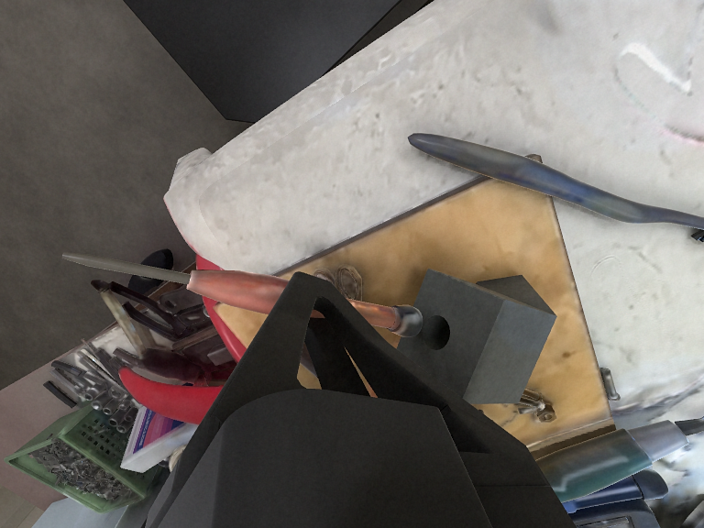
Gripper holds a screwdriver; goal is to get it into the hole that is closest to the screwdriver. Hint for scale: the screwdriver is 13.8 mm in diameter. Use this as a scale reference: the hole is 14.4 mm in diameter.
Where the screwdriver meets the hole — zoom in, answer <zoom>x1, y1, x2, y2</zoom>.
<zoom>350, 250, 490, 390</zoom>
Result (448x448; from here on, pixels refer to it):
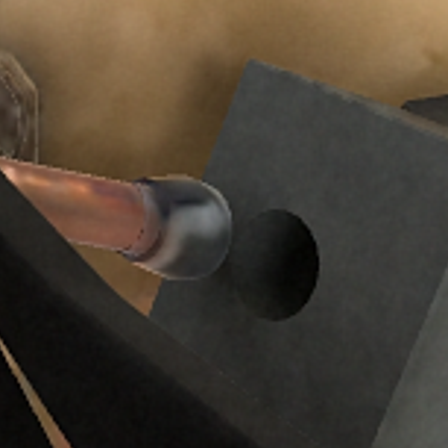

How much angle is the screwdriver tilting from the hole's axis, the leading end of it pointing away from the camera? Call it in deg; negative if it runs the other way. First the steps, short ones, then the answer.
If it were straight, the screwdriver would be seen about 44° from end-on
It's seen about 45° from end-on
Its back end leans 45 - 44 = 1° away from the camera, so its leading end points toward the camera
=> -1

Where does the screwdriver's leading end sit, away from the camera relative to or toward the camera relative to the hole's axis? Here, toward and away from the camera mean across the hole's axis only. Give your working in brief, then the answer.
Leading end at [206, 232], hole at [273, 264]
Gap along the axis ≈ 4.1 mm
Pushed straight in, it lands at [227, 236]
Its miss has a component of 50.1 px away from the camera
Scale that way ≈ 5.68 px/mm
Offset = 50.1 / 5.68 = 8.8 mm
=> away

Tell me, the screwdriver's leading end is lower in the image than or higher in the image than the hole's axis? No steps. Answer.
higher

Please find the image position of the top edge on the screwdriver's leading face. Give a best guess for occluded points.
[213, 189]

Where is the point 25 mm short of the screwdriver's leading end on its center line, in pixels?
[65, 205]

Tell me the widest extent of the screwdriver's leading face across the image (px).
87 px

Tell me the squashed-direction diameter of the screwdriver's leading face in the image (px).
62 px

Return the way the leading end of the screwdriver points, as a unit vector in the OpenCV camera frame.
[0.82, 0.23, 0.53]

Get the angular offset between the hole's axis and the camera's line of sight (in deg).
40°
